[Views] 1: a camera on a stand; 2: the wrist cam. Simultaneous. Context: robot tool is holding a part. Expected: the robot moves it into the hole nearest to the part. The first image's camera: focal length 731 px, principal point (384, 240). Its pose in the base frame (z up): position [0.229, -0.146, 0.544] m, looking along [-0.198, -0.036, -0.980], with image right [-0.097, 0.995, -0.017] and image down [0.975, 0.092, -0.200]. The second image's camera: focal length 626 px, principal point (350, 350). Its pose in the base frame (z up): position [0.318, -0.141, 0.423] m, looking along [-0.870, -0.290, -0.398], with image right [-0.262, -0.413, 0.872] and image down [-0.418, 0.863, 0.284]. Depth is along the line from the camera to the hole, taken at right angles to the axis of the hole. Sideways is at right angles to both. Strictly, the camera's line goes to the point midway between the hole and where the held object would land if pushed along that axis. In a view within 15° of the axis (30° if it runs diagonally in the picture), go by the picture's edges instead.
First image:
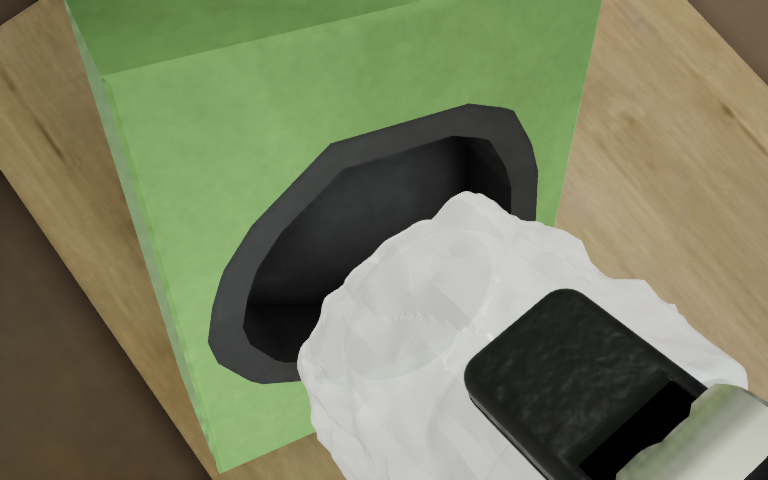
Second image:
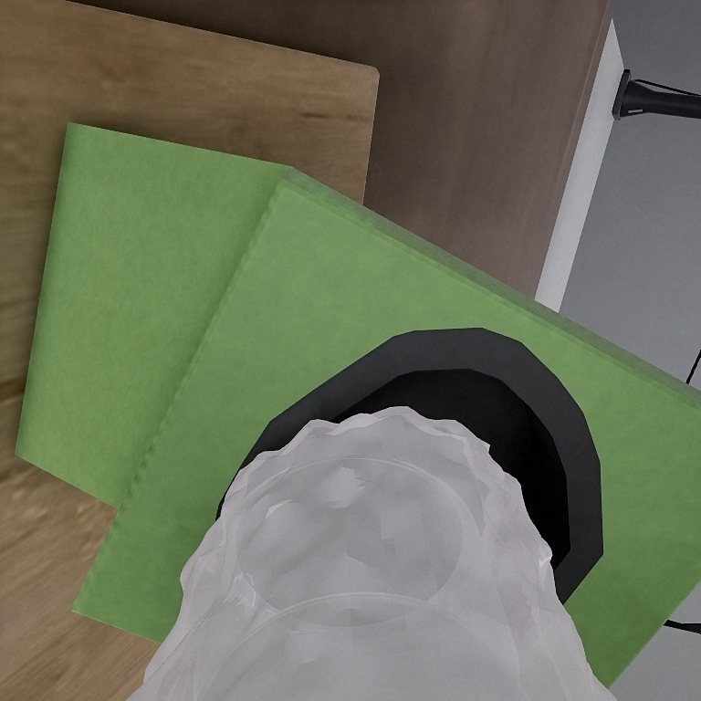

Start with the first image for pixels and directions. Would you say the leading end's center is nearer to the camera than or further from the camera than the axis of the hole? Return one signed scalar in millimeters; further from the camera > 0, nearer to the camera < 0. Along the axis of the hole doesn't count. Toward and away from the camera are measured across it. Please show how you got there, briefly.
The first image: leading end at (411, 304), hole at (388, 263)
The second image: leading end at (364, 540), hole at (418, 530)
Let g be the gap along the axis, d the offset away from the first image's camera, and s the offset to the right in the first image
s ≈ -1.1 mm
In the first image it looks 9.8 mm out along the axis: 0.78 g + 0.63 d = 9.8
In the second image it looks -9.2 mm across the axis (right is positive): -0.96 d - 0.29 s = -9.2
Solving: g = 4.6 mm, d = 9.9 mm
Answer: 9.9
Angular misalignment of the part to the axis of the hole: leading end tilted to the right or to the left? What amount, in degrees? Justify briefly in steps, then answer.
Leading end at (411, 304)
10 mm back along its center line: (441, 333)
If it were straight, that would be at (436, 338)
The difference has a component of 6.1 px to the right
At about 5.04 px/mm, that's 6.1 / 5.04 = 1.2 mm
Its back end leans asin(1.2 / 10) = 7° that way, so its leading end points to the left
Answer: Left, 7°
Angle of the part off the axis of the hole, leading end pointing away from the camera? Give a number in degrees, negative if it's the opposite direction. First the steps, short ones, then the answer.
If it were straight, the part would be seen about 55° from end-on
It's seen about 55° from end-on
Its back end leans 55 - 55 = 0°
Answer: 0
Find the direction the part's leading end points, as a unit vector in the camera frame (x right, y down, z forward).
[-0.56, -0.52, 0.65]
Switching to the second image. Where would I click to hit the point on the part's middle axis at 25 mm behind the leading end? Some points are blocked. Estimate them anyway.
(376, 674)
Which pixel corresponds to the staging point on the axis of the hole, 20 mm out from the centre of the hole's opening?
(438, 612)
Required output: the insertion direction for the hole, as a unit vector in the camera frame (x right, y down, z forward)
[-0.04, -0.33, 0.94]
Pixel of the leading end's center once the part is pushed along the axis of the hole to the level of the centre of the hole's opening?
(363, 524)
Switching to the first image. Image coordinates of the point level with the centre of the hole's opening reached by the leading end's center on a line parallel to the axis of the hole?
(401, 290)
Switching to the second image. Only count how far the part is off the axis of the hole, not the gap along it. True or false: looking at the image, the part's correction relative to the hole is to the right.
True
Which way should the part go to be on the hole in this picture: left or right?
right
